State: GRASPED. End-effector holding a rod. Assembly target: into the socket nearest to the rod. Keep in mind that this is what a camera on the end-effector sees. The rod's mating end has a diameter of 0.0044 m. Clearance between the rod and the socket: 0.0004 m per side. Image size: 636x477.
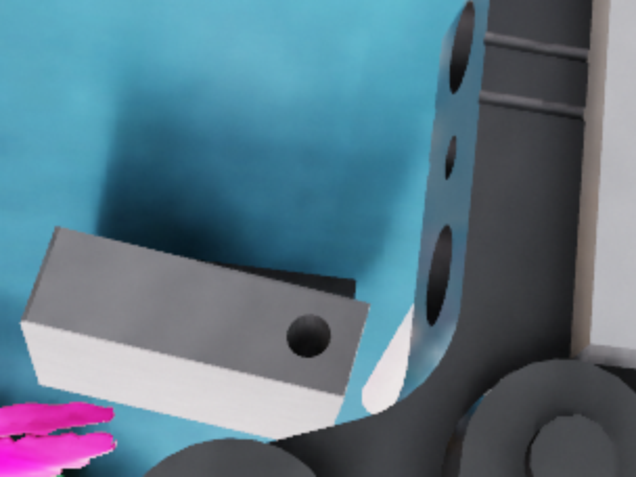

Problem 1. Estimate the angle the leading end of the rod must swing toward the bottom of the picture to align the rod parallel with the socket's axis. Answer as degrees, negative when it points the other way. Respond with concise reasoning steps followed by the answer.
Leading end at (380, 399)
10 mm back along its center line: (401, 362)
If it were straight, that would be at (388, 381)
The difference has a component of 20.2 px toward the top of the picture
At about 9.54 px/mm, that's 20.2 / 9.54 = 2.1 mm
Its back end leans asin(2.1 / 10) = 12° that way, so its leading end points toward the bottom of the picture
=> -12
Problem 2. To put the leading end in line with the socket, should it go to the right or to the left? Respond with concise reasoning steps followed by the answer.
Leading end at (380, 399), socket at (308, 336)
Gap along the axis ≈ 23.2 mm
Pushed straight in, it lands at (362, 435)
Its miss has a component of 63.6 px to the right
Scale that way ≈ 8.39 px/mm
Offset = 63.6 / 8.39 = 7.6 mm
=> left
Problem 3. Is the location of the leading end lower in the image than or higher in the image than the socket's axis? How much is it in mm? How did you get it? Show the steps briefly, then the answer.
Leading end at (380, 399), socket at (308, 336)
Gap along the axis ≈ 23.2 mm
Pushed straight in, it lands at (362, 435)
Its miss has a component of 96.4 px toward the bottom of the picture
Scale that way ≈ 8.37 px/mm
Offset = 96.4 / 8.37 = 11.5 mm
=> lower, 11.5 mm
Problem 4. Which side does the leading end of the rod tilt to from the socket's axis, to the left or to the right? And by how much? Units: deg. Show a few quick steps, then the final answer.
Leading end at (380, 399)
10 mm back along its center line: (401, 362)
If it were straight, that would be at (388, 381)
The difference has a component of 11.6 px to the right
At about 9.52 px/mm, that's 11.6 / 9.52 = 1.2 mm
Its back end leans asin(1.2 / 10) = 7° that way, so its leading end points to the left
=> left, 7 degrees
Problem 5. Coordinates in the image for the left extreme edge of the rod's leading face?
(360, 397)
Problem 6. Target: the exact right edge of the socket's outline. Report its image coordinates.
(331, 337)
